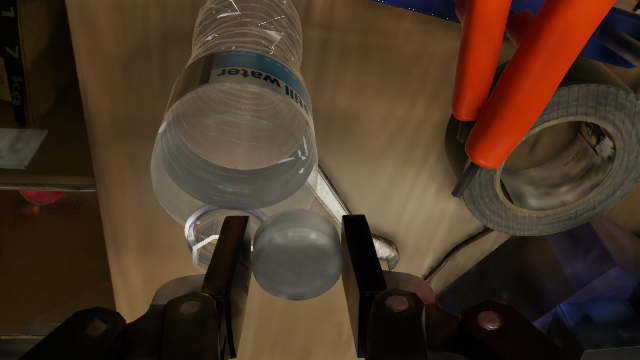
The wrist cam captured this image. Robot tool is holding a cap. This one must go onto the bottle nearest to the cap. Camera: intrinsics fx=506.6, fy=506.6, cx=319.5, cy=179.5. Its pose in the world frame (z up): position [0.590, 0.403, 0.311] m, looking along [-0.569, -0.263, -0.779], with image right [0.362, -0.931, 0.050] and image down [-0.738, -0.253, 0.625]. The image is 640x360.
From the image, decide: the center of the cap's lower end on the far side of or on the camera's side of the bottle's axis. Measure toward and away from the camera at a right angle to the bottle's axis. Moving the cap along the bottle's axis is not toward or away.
Camera's side
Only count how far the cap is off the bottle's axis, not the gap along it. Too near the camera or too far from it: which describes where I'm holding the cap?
Too near the camera.
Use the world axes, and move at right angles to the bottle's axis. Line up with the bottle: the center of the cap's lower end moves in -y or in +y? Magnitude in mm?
+y, 18.1 mm
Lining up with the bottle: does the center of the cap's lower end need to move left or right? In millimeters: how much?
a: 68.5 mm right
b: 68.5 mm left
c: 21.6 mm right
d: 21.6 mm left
d
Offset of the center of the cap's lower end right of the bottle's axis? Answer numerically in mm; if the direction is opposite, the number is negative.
21.6
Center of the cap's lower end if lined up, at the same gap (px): (224,267)
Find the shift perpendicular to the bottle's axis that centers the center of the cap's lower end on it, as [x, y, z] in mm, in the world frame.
[-16.3, 18.1, 0.0]
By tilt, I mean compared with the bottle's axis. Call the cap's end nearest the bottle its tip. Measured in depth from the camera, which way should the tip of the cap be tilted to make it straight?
Toward the camera
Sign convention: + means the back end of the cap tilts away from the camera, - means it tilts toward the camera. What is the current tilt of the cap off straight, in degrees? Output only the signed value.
-7
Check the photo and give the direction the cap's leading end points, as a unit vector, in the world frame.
[-0.11, -0.05, -0.99]
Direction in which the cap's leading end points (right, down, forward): [-0.04, -0.53, 0.85]
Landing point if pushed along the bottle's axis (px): (296,237)
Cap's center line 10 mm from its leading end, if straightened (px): (297,270)
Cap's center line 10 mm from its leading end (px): (296,267)
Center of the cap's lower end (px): (297,245)
